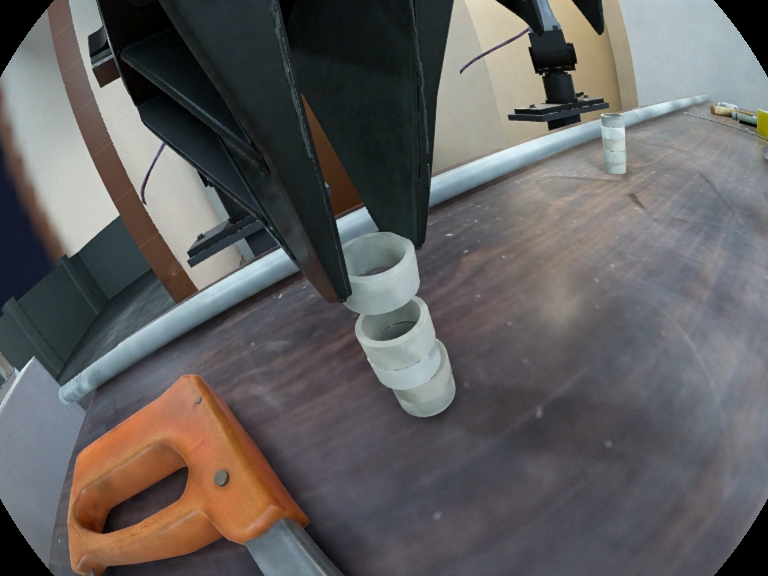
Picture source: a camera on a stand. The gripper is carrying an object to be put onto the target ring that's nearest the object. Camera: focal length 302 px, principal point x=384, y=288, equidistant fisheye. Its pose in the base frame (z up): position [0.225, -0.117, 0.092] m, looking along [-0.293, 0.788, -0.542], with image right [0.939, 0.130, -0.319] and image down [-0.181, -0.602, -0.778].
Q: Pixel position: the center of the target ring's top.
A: x=390, y=317

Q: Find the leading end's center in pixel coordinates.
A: x=379, y=286

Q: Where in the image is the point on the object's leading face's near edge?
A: x=390, y=312

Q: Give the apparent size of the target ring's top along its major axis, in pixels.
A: 77 px

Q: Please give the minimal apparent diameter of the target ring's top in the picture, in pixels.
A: 48 px

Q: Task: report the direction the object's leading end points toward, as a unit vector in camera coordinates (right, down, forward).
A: [0.19, 0.75, 0.63]

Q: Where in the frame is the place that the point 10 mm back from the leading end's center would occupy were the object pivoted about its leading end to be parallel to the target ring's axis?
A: x=366, y=254

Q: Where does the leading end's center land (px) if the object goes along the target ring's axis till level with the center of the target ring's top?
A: x=390, y=312

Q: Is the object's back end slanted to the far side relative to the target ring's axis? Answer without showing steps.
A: no

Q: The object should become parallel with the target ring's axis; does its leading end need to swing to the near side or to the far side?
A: near side

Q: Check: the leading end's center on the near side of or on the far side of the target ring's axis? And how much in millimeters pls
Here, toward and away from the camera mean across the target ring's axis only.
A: far side, 2.1 mm

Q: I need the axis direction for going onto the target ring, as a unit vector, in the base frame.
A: [0.00, 0.00, -1.00]

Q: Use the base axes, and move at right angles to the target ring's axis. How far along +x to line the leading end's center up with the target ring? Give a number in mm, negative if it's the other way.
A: 0.2

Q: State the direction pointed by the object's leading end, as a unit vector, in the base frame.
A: [-0.14, 0.07, -0.99]
